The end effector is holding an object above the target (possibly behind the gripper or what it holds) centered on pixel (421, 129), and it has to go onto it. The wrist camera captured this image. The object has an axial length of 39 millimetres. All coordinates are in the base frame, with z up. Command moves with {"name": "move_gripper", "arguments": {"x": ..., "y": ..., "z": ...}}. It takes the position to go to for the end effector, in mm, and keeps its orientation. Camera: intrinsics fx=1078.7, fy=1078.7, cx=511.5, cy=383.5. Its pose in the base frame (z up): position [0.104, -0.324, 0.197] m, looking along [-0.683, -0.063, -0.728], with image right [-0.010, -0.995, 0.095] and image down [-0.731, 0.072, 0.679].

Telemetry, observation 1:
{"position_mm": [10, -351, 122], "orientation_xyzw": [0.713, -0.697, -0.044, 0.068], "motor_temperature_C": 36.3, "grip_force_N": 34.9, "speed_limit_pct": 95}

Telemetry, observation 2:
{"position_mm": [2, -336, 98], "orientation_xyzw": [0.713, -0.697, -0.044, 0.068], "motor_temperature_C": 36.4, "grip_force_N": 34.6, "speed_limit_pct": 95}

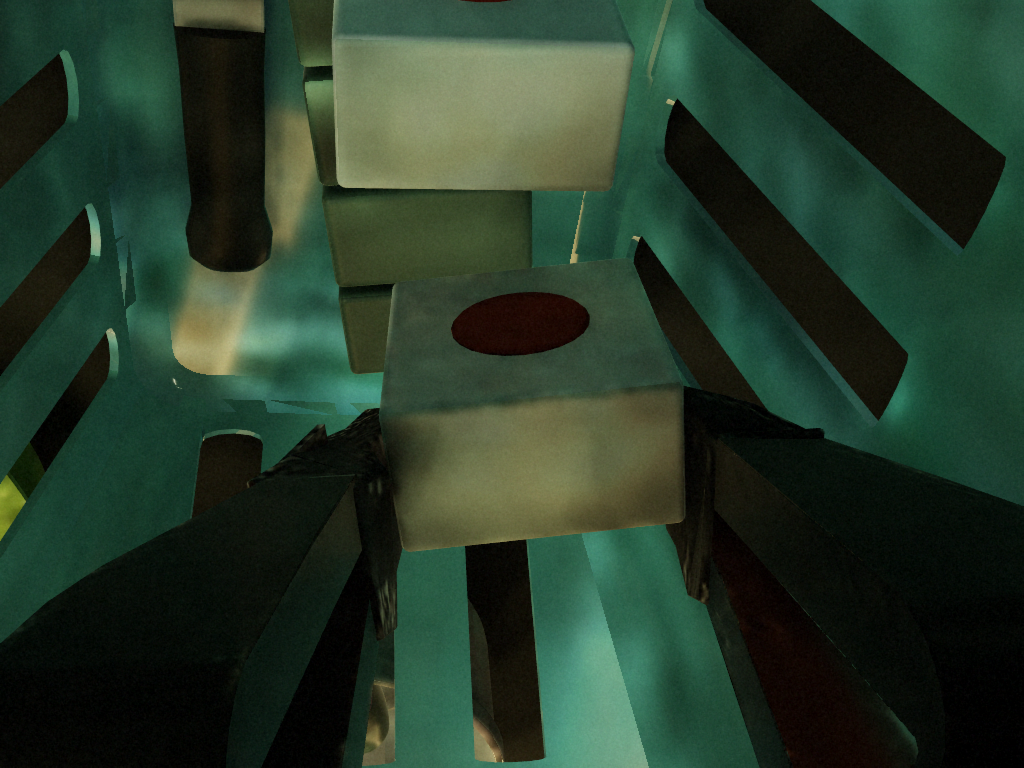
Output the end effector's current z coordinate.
98
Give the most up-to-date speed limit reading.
95%
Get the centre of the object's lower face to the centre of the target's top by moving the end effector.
{"name": "move_gripper", "arguments": {"x": 18, "y": -324, "z": 66}}
